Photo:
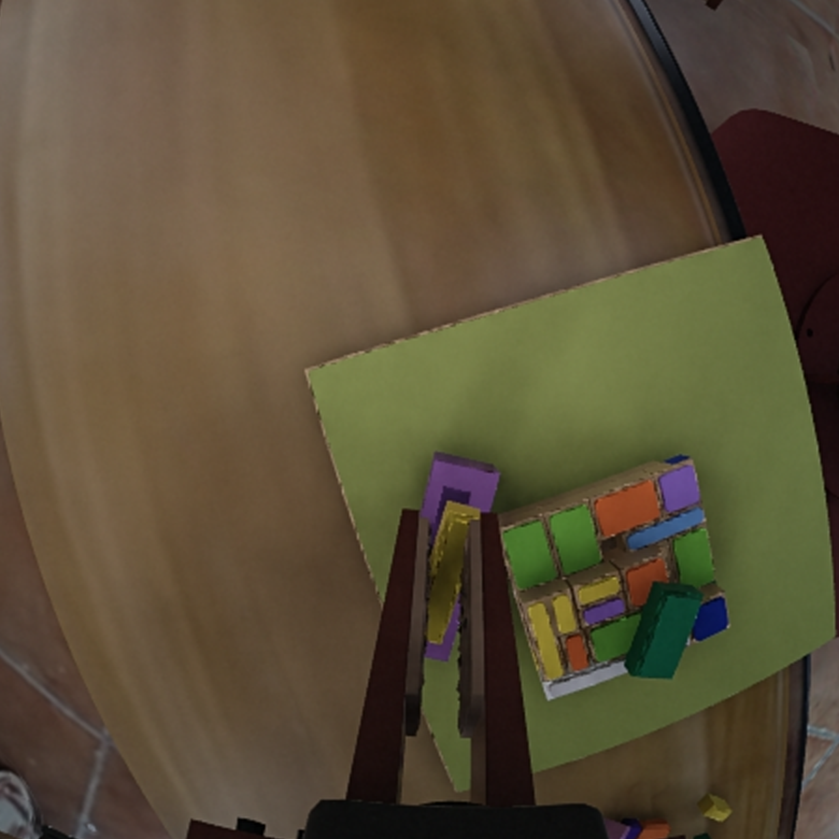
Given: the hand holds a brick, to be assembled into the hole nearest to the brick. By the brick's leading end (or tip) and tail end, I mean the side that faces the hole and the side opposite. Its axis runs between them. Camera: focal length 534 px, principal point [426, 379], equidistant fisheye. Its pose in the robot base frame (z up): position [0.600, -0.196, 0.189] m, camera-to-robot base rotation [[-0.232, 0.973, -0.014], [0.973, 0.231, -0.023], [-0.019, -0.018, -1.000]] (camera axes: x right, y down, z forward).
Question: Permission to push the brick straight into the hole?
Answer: Not yet. Twist the brick 3° anticlockwise, as seen from its tail end. Shift the brick 0.6 mm to the right and 5.3 mm further from the camera. Then push it straight in.

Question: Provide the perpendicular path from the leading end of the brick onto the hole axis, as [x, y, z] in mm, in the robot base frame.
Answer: [4.9, 2.1, 0.0]

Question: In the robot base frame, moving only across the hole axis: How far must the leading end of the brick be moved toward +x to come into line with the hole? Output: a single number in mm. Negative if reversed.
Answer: 4.9

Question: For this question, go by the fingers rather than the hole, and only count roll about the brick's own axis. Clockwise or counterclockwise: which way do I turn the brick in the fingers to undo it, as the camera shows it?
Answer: counterclockwise

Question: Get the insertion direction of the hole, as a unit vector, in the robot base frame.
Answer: [0.00, 0.00, -1.00]
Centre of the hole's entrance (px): [444, 538]
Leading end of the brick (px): [444, 566]
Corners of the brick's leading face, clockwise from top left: [447, 500], [479, 509], [441, 627], [410, 619]
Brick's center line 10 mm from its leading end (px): [444, 581]
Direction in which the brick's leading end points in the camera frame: [0.02, 0.00, 1.00]
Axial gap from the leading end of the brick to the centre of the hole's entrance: 42.9 mm
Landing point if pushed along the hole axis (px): [442, 522]
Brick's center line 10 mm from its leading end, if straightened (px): [445, 581]
